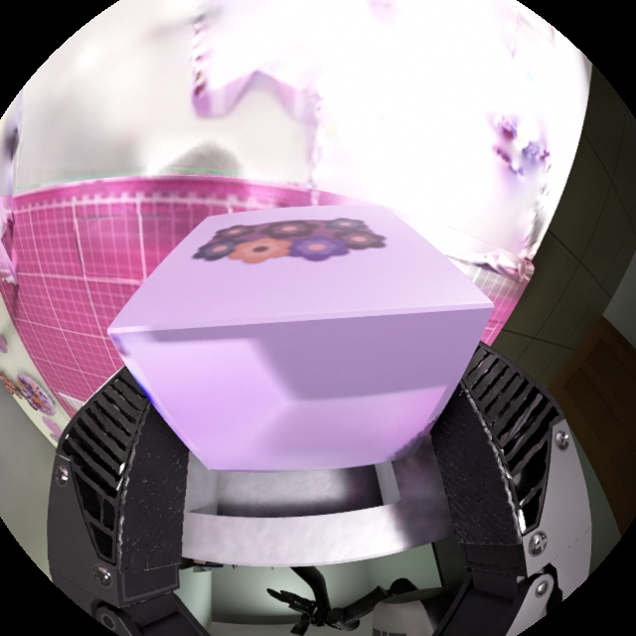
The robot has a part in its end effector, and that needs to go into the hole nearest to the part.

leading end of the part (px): [305, 392]
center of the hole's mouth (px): [286, 429]
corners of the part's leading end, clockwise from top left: [233, 341], [371, 332], [413, 457], [209, 471]
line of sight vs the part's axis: 35.9°
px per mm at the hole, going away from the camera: 2.2

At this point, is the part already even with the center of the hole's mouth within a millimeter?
no
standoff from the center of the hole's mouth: 7.9 mm
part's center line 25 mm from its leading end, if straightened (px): [299, 345]
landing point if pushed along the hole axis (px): [307, 404]

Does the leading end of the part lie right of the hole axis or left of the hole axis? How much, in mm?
10.2 mm right

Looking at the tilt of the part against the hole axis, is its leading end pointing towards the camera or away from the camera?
away

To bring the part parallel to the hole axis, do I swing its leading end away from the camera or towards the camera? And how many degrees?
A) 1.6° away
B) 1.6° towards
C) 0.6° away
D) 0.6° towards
B

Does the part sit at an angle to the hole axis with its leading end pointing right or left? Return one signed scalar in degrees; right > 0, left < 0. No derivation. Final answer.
-1.1

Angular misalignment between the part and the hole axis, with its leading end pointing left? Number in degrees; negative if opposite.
1.1

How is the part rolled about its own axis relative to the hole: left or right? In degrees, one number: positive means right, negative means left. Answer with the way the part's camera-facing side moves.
-0.7

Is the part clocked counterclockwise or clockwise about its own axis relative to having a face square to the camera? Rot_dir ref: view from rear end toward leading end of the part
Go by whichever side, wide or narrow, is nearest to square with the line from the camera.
clockwise

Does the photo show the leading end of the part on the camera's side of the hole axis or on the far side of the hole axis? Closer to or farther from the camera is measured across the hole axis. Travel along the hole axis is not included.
far side

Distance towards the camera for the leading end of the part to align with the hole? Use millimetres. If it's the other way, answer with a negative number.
9.7
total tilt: 2.0°
